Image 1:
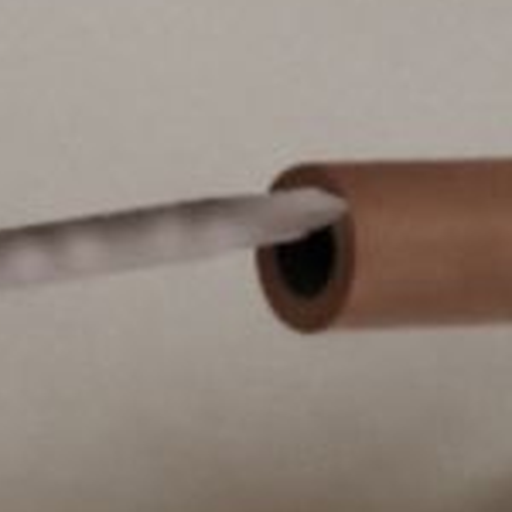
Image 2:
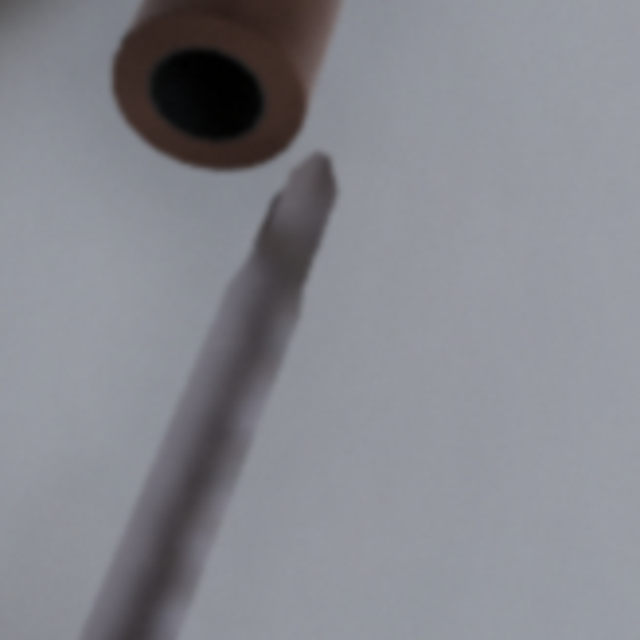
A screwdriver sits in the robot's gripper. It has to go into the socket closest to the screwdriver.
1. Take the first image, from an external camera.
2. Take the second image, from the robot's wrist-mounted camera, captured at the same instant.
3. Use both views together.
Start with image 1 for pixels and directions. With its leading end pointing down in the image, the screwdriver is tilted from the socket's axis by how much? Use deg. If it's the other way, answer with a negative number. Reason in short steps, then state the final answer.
Leading end at (344, 207)
30 mm back along its center line: (45, 255)
If it were straight, that would be at (45, 215)
The difference has a component of 39.6 px down in the image
At about 12.53 px/mm, that's 39.6 / 12.53 = 3.2 mm
Its back end leans asin(3.2 / 30) = 6° that way, so its leading end points up in the image
Answer: -6
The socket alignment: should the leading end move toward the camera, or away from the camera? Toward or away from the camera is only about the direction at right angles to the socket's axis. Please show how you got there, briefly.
Image 1: leading end at (344, 207), socket at (305, 248)
Image 2: leading end at (321, 155), socket at (206, 95)
Let g be the gap along the axis, d the offset away from image 1's camera, and s the offset downward in image 1
s ≈ -3.3 mm
In image 1 it looks -3.3 mm out along the axis: 0.8 g + 0.6 d = -3.3
In image 2 it looks 8.9 mm across the axis (right is positive): -0.94 d - 0.33 s = 8.9
Solving: g = 2.1 mm, d = -8.3 mm
Answer: away
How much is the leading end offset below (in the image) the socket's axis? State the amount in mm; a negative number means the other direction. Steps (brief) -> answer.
Leading end at (344, 207), socket at (305, 248)
Gap along the axis ≈ 2.0 mm
Pushed straight in, it lands at (364, 206)
Its miss has a component of 40.6 px up in the image
Scale that way ≈ 12.15 px/mm
Offset = 40.6 / 12.15 = 3.3 mm
Answer: -3.3
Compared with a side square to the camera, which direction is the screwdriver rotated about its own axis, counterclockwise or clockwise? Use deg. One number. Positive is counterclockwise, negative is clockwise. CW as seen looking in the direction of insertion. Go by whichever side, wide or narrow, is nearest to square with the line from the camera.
11
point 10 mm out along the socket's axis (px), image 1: (207, 252)
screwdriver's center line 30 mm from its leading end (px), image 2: (182, 503)
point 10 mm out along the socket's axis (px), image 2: (169, 185)
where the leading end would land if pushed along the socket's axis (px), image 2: (326, 137)
